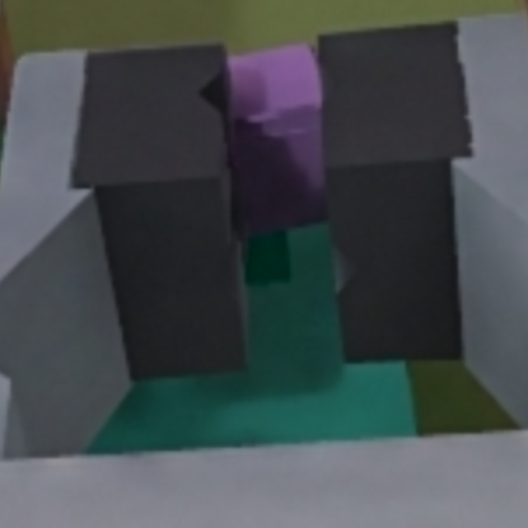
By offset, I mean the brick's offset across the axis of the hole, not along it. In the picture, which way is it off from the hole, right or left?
right

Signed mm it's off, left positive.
-4.4 mm

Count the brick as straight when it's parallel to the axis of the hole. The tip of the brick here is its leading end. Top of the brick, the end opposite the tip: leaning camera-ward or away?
Camera-ward

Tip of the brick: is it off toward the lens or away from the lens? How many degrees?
Away from the lens, 4°

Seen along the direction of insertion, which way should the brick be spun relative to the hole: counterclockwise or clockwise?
It should be spun clockwise.

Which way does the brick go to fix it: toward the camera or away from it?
Away from the camera, 9.0 mm.

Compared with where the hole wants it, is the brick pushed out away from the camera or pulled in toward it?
Pulled in

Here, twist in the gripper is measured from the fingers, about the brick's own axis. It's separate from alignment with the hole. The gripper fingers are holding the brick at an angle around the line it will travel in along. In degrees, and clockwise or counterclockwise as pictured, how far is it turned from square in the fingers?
10 degrees, counterclockwise

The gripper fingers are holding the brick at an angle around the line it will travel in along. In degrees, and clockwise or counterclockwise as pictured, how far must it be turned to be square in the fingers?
10 degrees, clockwise
